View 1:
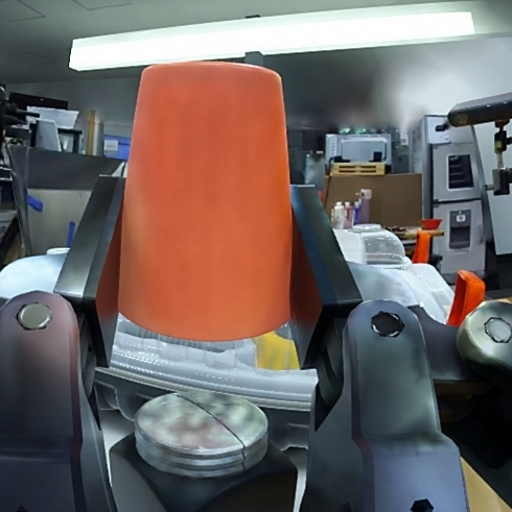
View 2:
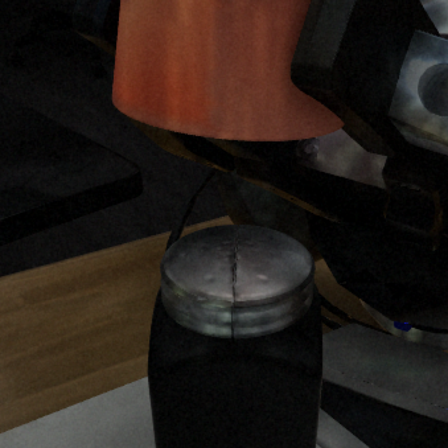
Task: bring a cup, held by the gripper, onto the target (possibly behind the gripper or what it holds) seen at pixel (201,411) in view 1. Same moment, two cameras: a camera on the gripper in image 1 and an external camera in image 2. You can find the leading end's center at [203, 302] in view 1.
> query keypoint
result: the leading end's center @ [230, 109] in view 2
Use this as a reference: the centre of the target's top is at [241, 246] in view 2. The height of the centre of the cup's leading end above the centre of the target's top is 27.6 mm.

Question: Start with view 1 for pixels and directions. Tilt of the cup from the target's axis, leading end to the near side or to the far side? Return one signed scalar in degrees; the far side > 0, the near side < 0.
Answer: 7

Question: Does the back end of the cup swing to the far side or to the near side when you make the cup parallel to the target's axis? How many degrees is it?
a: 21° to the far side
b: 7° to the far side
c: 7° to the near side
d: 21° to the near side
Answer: b

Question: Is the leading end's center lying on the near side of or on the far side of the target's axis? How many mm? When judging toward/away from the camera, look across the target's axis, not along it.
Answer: 4 mm to the far side

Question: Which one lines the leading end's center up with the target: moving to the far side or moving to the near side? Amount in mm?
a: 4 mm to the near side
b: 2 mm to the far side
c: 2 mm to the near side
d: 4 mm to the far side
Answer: a
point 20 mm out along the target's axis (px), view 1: [202, 338]
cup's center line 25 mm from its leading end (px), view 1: [206, 197]
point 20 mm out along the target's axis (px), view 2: [243, 146]
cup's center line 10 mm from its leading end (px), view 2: [235, 46]
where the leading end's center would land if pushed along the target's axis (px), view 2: [229, 253]
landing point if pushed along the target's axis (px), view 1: [201, 403]
